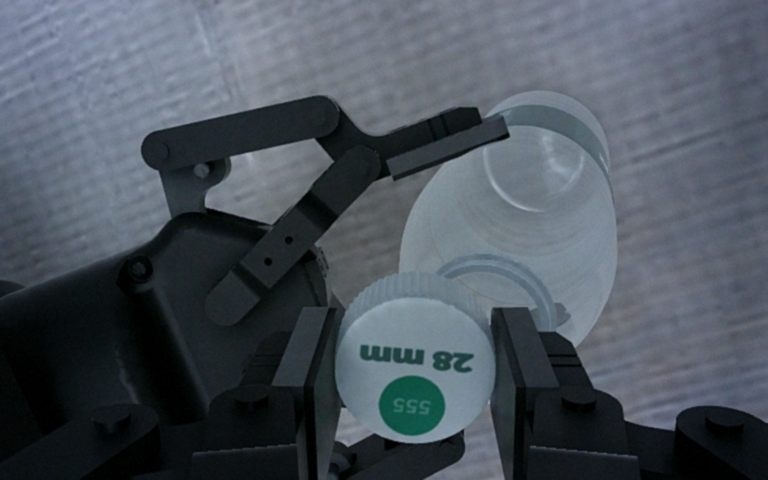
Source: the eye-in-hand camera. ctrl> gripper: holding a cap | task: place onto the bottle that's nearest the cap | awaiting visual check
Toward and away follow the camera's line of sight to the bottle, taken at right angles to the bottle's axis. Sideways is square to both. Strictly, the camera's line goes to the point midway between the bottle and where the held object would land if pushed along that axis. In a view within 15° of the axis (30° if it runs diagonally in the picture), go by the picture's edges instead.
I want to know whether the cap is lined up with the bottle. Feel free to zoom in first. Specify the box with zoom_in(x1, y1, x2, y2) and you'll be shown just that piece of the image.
zoom_in(300, 60, 720, 480)
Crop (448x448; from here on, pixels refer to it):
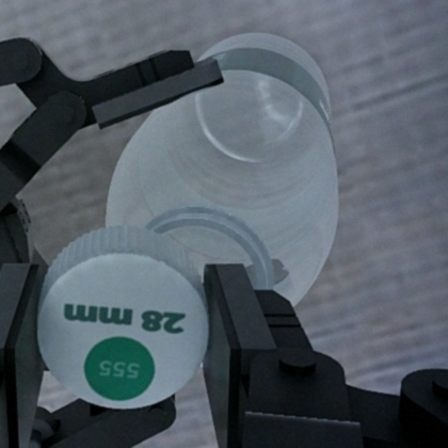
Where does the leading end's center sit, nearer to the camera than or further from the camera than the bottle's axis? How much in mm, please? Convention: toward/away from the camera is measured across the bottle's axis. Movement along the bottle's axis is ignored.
nearer, 0.5 mm
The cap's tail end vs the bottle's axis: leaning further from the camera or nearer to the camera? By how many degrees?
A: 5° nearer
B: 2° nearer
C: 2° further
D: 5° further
A
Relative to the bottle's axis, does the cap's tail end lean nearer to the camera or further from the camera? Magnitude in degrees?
nearer, 5°
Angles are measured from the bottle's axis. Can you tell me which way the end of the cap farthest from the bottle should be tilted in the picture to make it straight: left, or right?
Left
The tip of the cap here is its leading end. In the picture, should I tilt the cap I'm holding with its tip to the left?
No
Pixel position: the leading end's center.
[122, 302]
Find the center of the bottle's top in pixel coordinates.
[188, 307]
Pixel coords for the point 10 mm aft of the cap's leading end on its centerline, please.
[123, 324]
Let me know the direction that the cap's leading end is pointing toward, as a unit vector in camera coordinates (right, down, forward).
[0.03, -0.26, 0.96]
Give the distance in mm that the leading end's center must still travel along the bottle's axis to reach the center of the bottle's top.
11.3 mm
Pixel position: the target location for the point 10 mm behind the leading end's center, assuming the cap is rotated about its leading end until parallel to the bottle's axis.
[111, 324]
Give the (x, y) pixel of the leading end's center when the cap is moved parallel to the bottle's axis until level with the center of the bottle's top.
[134, 280]
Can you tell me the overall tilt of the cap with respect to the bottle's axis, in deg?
12°
